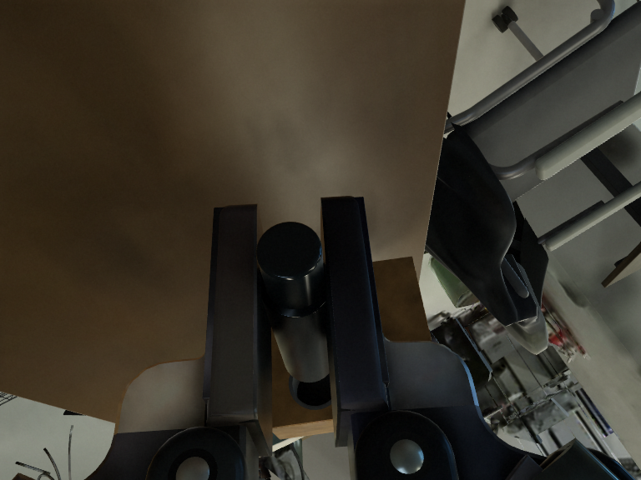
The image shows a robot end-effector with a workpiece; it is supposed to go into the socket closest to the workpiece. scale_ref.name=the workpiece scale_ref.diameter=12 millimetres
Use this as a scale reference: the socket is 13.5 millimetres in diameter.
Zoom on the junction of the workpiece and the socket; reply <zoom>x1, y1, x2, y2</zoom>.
<zoom>220, 270, 400, 450</zoom>
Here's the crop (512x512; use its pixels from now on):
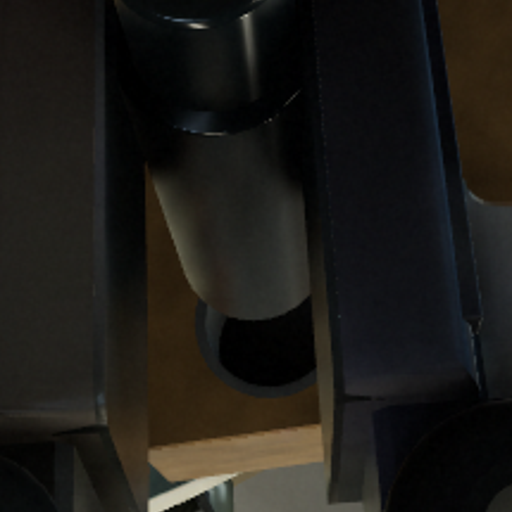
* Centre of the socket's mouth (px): [270, 319]
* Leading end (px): [254, 248]
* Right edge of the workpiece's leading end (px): [328, 247]
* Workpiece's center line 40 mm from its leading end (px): [217, 53]
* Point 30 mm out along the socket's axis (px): [246, 243]
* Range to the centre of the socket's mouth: 16.1 cm
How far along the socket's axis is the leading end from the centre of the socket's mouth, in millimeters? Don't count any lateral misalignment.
Can't tell exactly from nearly end-on: probably 30 to 47 mm. A look from the side would settle it.
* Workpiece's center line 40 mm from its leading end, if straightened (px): [201, 70]
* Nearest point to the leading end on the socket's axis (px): [241, 225]
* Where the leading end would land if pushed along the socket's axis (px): [281, 337]
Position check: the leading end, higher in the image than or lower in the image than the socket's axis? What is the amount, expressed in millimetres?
Lower, 2 mm
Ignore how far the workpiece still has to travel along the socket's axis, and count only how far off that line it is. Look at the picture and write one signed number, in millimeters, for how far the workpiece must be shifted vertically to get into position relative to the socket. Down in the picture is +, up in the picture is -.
-2 mm
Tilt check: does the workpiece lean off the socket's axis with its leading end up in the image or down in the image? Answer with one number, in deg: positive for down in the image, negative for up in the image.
1
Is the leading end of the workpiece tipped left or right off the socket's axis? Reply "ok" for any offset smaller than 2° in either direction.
ok
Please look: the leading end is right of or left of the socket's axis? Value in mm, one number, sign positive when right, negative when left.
1
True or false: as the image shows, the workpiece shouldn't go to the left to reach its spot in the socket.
False
